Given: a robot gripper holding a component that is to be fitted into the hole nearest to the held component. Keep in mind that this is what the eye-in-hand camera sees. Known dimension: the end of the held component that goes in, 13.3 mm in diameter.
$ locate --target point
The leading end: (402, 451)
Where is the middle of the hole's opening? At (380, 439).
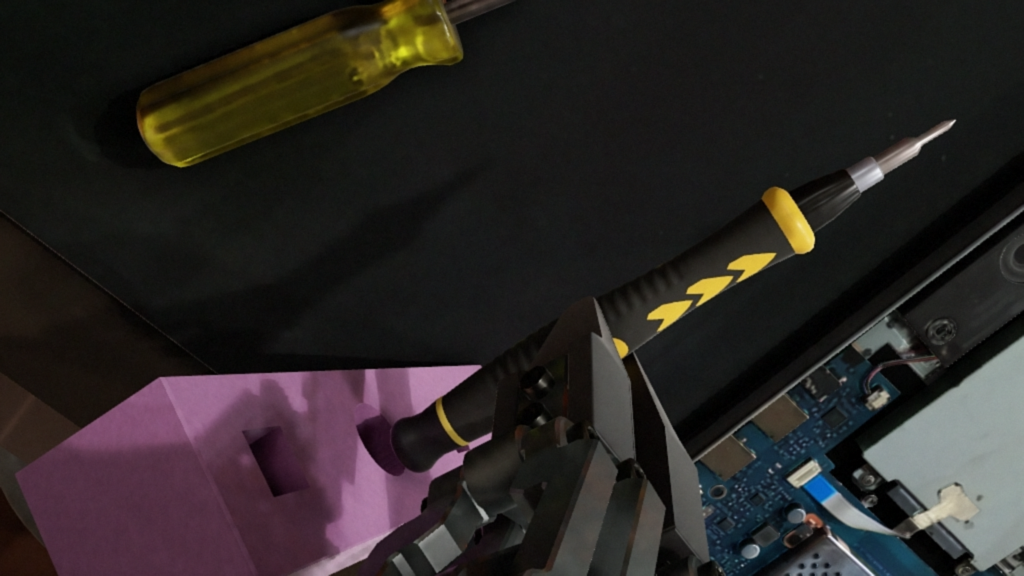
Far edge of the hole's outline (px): (394, 431)
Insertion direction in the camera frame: [-0.83, 0.52, 0.22]
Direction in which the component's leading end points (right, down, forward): [-0.82, 0.52, 0.23]
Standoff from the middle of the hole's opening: 1.1 mm
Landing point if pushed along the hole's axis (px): (398, 454)

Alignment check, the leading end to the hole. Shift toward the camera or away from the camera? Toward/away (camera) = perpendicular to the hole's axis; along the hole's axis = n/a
Toward

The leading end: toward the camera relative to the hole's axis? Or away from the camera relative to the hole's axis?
Away
